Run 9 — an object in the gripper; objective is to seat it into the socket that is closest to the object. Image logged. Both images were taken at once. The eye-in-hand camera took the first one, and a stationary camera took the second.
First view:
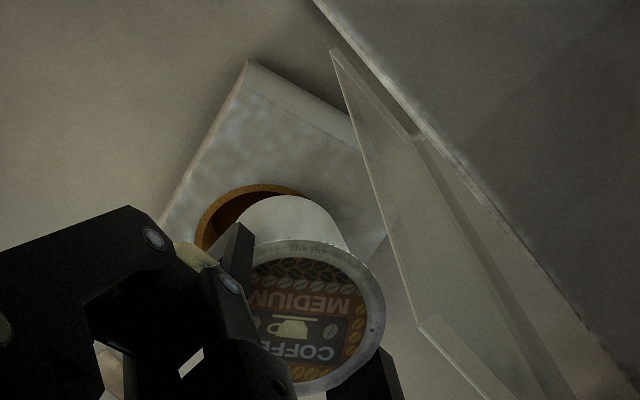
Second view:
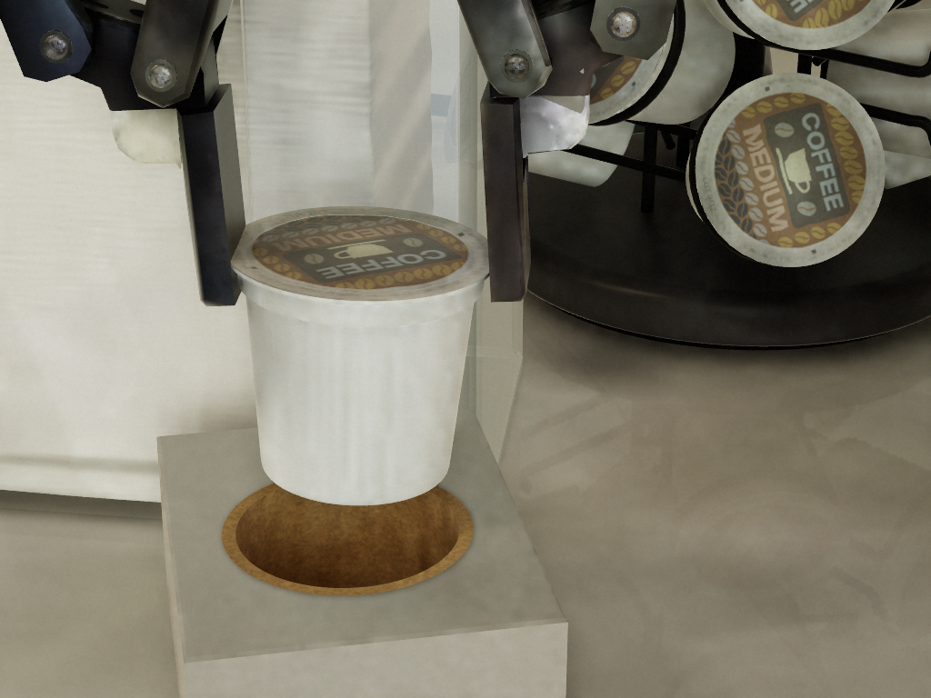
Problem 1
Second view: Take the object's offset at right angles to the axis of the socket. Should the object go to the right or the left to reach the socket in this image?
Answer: The left

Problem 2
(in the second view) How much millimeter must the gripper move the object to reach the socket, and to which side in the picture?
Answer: 1.8 mm to the left

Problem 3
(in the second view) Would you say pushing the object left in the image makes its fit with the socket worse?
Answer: No

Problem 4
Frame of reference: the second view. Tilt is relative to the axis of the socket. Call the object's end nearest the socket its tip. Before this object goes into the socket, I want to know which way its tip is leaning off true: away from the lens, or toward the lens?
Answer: Toward the lens

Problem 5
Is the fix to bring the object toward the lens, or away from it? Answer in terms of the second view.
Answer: Toward the lens, 9.1 mm.

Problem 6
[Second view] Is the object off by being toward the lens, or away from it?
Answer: Away from the lens, 9.1 mm.

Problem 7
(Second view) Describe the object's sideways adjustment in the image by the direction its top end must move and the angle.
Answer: Left, 2.6°

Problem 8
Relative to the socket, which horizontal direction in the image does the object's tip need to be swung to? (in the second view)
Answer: Right

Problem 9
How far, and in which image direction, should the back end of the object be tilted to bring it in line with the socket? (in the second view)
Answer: 2.6° to the left
